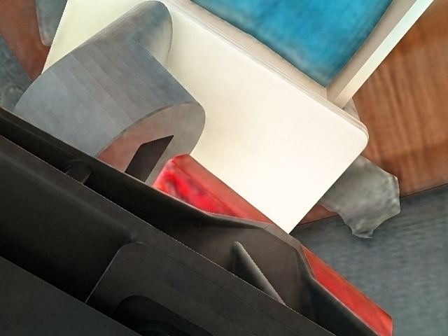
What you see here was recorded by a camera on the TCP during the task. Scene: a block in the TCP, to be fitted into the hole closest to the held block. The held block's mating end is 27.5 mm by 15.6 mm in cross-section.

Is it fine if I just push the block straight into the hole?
Not yet. Tilt the block's rear end 8° left and 4° toward the camera, pivoting on its leading end. Roll it 12° counterclockwise, as seen from its rear end. Move the block 2.5 mm toward the camera. Then guide it straight in.

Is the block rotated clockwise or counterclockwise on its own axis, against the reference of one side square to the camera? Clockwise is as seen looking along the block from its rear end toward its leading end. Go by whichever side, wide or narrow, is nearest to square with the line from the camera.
Counterclockwise

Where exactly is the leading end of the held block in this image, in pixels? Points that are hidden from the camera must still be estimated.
(157, 185)

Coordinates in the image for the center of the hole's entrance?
(140, 168)

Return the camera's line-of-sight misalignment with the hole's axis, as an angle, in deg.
69°

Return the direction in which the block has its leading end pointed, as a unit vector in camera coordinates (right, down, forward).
[-0.77, -0.61, 0.17]

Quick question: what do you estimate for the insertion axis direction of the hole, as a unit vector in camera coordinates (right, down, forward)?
[-0.67, -0.70, 0.25]

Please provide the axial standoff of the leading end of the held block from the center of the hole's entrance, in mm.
7.8 mm

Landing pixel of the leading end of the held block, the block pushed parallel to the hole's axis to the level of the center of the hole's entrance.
(143, 169)

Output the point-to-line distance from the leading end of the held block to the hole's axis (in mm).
2.5 mm
